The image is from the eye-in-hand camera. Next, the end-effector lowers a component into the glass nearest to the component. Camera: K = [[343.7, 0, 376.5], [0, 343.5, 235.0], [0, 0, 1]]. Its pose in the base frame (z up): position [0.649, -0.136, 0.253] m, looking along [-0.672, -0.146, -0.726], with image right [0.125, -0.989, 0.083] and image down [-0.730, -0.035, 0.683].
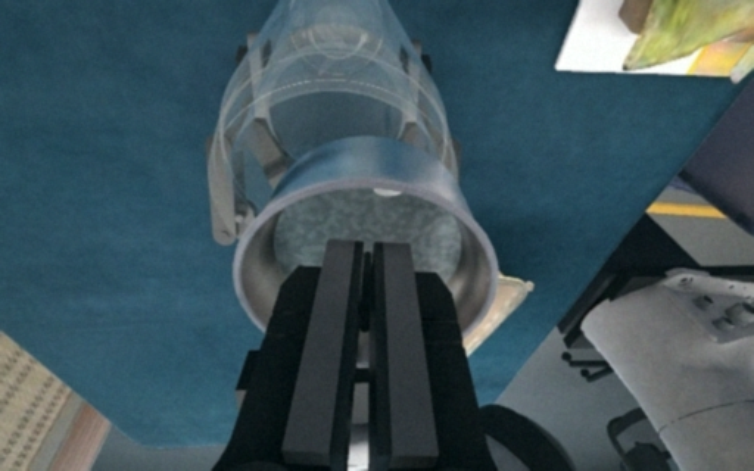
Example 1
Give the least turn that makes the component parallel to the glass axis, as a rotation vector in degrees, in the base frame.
[6, -5, 0]
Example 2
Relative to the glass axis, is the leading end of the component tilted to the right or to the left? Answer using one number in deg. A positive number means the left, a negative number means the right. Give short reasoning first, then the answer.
Leading end at [368, 229]
30 mm back along its center line: [364, 330]
If it were straight, that would be at [379, 339]
The difference has a component of 14.8 px to the left
At about 5.58 px/mm, that's 14.8 / 5.58 = 2.7 mm
Its tail end leans asin(2.7 / 30) = 5° that way, so its leading end points to the right
=> -5
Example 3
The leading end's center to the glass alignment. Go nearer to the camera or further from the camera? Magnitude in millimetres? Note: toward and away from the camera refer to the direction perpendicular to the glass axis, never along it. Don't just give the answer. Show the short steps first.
Leading end at [368, 229], glass at [338, 200]
Gap along the axis ≈ 7.8 mm
Pushed straight in, it lands at [366, 209]
Its miss has a component of 10.6 px further from the camera
Scale that way ≈ 3.07 px/mm
Offset = 10.6 / 3.07 = 3.5 mm
=> Nearer, 3.5 mm
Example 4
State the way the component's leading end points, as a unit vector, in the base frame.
[-0.09, -0.10, -0.99]
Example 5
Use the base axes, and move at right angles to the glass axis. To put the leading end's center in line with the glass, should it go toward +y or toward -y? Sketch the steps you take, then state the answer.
Move to the right ≈ -7.2 mm, along [0.12, -0.99, 0.00]
Move further from the camera ≈ -3.4 mm, along [-0.99, -0.12, 0.00]
y: -7.2 × -0.99 + -3.4 × -0.12 = 7.5 mm
=> +y
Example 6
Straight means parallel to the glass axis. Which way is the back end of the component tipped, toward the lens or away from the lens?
Toward the lens
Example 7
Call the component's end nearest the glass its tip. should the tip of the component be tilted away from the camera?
no
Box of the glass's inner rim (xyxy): [226, 91, 444, 270]
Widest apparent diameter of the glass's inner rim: 220 px
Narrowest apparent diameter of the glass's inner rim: 176 px
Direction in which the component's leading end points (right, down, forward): [0.00, -0.61, 0.79]
